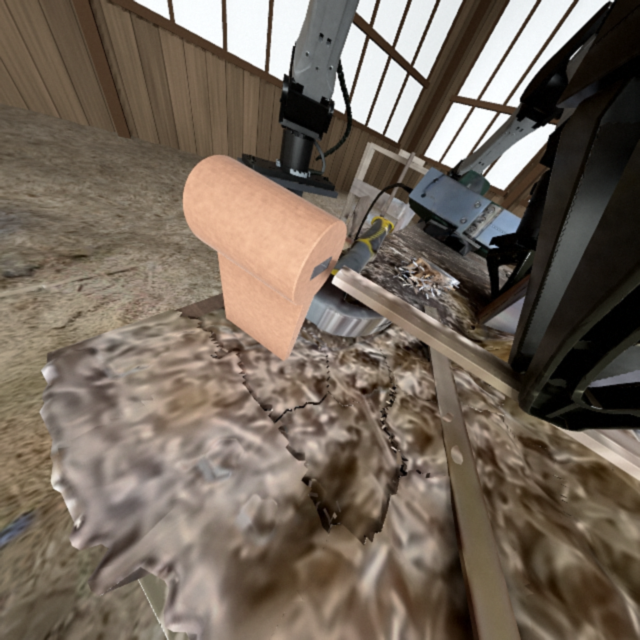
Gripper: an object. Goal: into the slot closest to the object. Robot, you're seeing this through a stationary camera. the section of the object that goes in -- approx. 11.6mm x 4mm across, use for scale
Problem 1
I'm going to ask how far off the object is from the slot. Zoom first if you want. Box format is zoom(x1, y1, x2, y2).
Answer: zoom(290, 180, 430, 320)
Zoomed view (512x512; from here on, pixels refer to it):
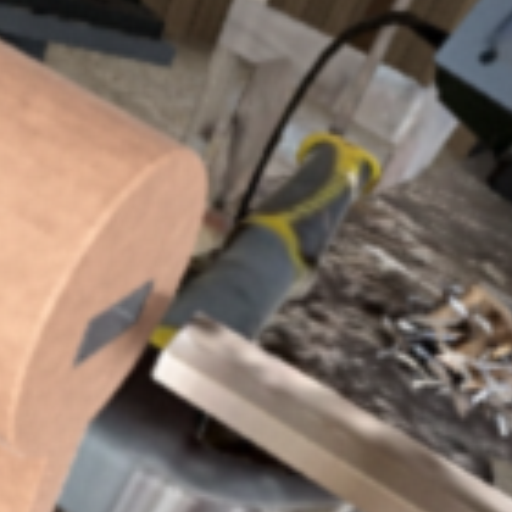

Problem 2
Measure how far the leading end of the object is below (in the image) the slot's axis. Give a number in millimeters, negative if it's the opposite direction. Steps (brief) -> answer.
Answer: Leading end at (172, 340), slot at (115, 321)
Gap along the axis ≈ 7.0 mm
Pushed straight in, it lands at (120, 308)
Its miss has a component of 14.0 px toward the top of the picture
Scale that way ≈ 9.12 px/mm
Offset = 14.0 / 9.12 = 1.5 mm
Final answer: -1.5

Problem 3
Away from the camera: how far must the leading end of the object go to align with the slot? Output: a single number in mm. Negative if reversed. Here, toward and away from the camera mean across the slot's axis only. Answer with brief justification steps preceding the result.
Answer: Leading end at (172, 340), slot at (115, 321)
Gap along the axis ≈ 7.0 mm
Pushed straight in, it lands at (120, 308)
Its miss has a component of 2.0 px nearer to the camera
Scale that way ≈ 2.59 px/mm
Offset = 2.0 / 2.59 = 0.8 mm
Final answer: 0.8

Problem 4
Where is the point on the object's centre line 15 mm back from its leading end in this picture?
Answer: (288, 412)

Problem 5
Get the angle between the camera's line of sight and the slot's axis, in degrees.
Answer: 73

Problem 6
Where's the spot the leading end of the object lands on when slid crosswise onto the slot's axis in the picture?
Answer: (166, 353)

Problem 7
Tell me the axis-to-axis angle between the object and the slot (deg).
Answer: 1
